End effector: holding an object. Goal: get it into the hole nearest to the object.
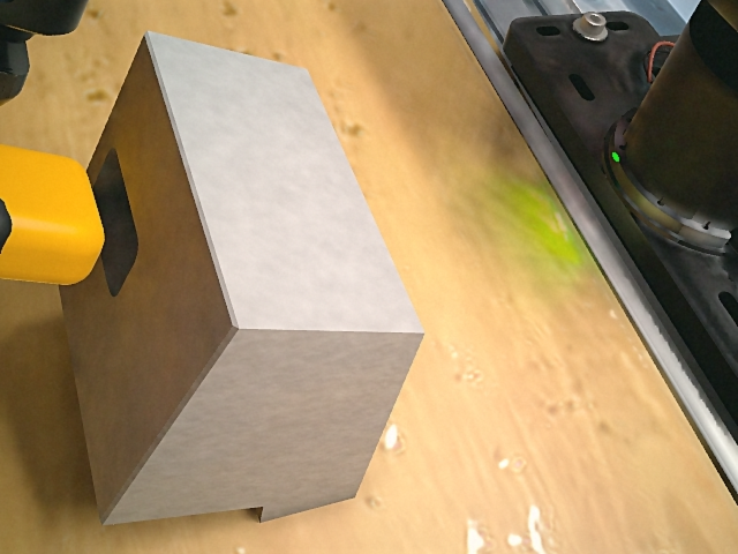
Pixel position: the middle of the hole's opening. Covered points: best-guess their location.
[112, 221]
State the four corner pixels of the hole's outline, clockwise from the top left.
[113, 139], [141, 250], [111, 306], [88, 197]
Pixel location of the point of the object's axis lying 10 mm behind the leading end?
[45, 216]
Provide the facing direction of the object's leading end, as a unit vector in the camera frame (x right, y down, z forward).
[0.78, 0.11, 0.62]
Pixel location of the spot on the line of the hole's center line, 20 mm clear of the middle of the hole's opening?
[21, 212]
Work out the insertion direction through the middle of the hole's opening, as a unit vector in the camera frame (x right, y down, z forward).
[0.80, 0.06, 0.60]
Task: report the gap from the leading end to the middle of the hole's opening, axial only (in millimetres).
5
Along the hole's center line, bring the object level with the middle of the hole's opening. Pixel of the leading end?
[112, 225]
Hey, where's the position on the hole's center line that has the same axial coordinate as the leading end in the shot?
[90, 219]
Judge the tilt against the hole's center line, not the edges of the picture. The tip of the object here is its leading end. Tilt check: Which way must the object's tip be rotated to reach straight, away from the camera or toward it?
The tip must be rotated 2° toward the camera.
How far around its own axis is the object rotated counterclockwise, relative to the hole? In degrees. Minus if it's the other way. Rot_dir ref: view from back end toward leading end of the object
7
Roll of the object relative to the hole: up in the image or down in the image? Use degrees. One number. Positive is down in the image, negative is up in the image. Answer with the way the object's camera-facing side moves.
-7
